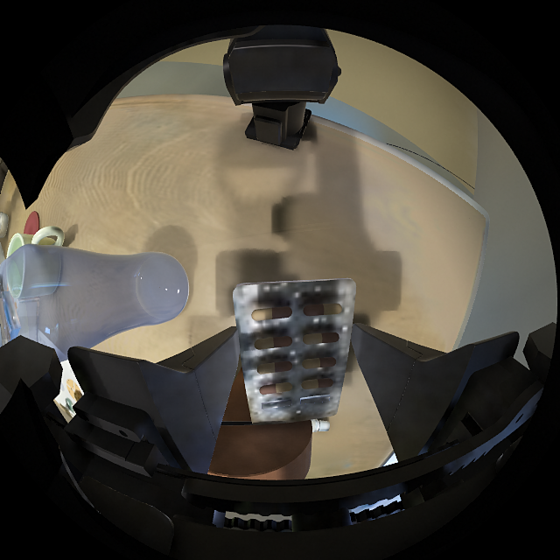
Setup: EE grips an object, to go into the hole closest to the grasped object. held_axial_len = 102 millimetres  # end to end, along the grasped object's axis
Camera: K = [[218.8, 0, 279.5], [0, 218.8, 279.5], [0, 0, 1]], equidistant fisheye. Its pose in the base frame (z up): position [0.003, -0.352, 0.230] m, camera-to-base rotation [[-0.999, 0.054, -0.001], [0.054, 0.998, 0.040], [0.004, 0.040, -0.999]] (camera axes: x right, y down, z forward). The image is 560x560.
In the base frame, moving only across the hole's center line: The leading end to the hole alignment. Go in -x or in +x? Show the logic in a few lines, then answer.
Move right ≈ -37.5 mm, along [-1.00, 0.02, -0.09]
Move away from the camera ≈ 3.3 mm, along [0.09, 0.00, -1.00]
x: -37.5 × -1.0 + 3.3 × 0.09 = 37.8 mm
Final answer: +x
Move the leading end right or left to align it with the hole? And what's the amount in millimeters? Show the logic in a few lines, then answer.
Leading end at (295, 421), hole at (241, 423)
Gap along the axis ≈ 2.1 mm
Pushed straight in, it lands at (295, 423)
Its miss has a component of 53.6 px right
Scale that way ≈ 1.43 px/mm
Offset = 53.6 / 1.43 = 37.5 mm
Final answer: left, 37.5 mm
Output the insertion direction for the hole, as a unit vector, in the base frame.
[0.02, 1.00, 0.00]
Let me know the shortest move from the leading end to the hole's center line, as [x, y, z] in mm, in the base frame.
[37.6, -0.7, 0.1]
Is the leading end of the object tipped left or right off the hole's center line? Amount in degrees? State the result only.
right, 1°
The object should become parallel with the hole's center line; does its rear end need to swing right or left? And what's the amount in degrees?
right, 1°
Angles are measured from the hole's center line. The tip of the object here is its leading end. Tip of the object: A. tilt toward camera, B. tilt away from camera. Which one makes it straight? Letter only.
A
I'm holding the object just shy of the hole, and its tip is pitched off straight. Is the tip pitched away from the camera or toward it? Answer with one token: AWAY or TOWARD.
AWAY
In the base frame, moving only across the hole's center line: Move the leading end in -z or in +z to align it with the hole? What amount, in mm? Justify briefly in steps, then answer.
Move right ≈ -37.5 mm, along [-1.00, 0.02, -0.09]
Move away from the camera ≈ 3.3 mm, along [0.09, 0.00, -1.00]
z: -37.5 × -0.09 + 3.3 × -1.0 = 0.1 mm
Final answer: +z, 0.1 mm
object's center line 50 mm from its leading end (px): (296, 370)
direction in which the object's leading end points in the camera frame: [0.03, 0.95, 0.30]
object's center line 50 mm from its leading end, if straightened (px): (294, 358)
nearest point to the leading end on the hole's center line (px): (241, 421)
